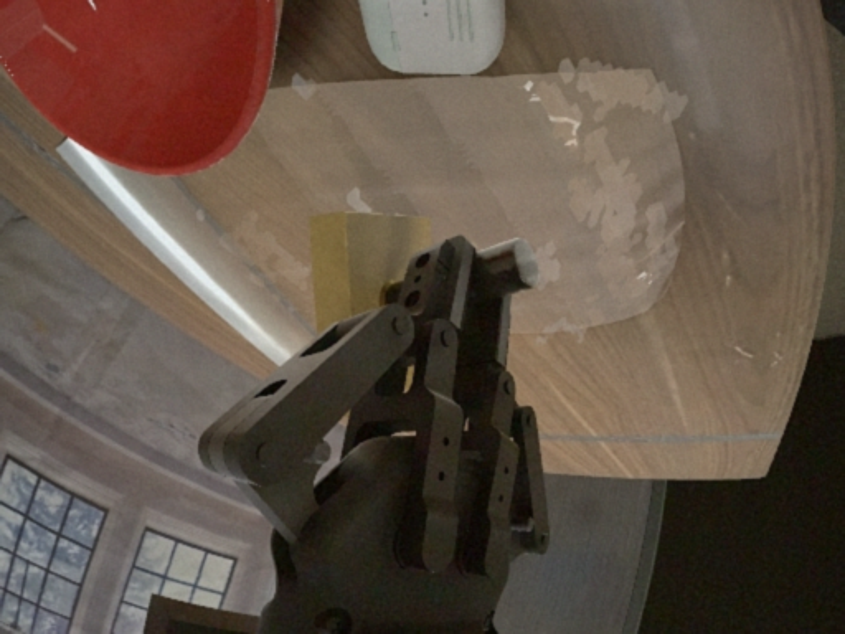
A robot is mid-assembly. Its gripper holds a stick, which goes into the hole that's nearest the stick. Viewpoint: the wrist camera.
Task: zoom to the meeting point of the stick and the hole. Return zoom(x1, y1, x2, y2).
zoom(340, 190, 590, 440)
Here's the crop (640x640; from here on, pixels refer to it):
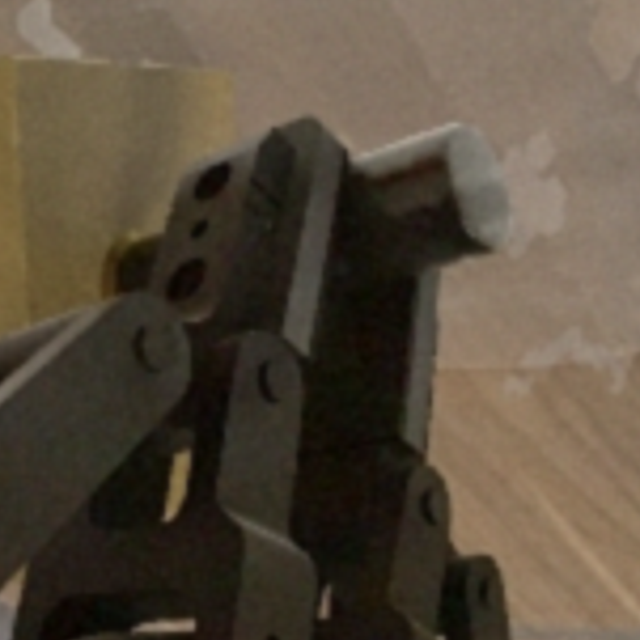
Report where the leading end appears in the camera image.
x=152, y=291
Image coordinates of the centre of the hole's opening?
x=133, y=290
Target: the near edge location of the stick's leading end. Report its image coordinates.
x=114, y=293
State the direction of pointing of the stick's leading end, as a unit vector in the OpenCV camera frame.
[-0.74, 0.21, 0.63]
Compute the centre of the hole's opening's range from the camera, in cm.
18.1 cm
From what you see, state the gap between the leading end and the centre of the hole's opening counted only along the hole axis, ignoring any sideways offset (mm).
4.0 mm
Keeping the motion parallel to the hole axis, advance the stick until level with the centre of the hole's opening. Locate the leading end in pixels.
x=132, y=291
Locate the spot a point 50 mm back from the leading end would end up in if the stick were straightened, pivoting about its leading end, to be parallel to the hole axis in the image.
x=445, y=299
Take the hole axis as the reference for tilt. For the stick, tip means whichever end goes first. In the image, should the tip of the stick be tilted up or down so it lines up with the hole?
up
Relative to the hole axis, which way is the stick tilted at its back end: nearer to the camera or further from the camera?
nearer
